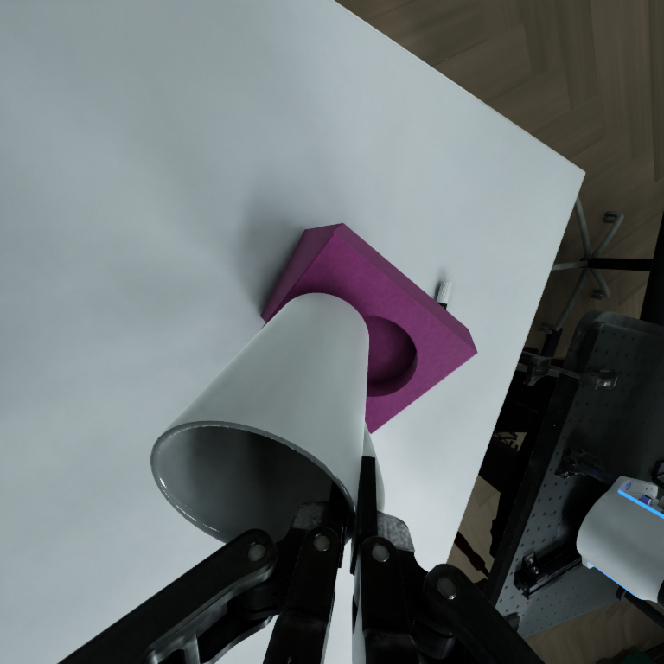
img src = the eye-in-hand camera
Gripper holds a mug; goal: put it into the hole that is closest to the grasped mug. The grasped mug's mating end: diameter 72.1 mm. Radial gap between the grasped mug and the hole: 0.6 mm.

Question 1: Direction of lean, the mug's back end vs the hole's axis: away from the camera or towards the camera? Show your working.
If it were straight, the mug would be seen about 31° from end-on
It's seen about 33° from end-on
Its back end leans 33 - 31 = 2° away from the camera, so its leading end points towards the camera
Answer: Away
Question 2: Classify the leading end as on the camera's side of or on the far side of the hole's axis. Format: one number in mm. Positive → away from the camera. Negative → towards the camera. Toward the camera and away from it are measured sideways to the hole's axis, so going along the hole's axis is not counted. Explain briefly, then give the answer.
Leading end at (321, 336), hole at (368, 358)
Gap along the axis ≈ 10.3 mm
Pushed straight in, it lands at (324, 330)
Its miss has a component of 12.7 px towards the camera
Scale that way ≈ 1.12 px/mm
Offset = 12.7 / 1.12 = 11.3 mm
Answer: -11.3
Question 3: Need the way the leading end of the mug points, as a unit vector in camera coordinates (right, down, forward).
[0.20, -0.49, 0.85]
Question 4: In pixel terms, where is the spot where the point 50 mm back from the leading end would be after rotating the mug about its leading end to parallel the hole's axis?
(302, 375)
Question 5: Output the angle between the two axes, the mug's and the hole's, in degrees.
2°
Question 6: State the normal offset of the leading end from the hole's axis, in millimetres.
40.2 mm
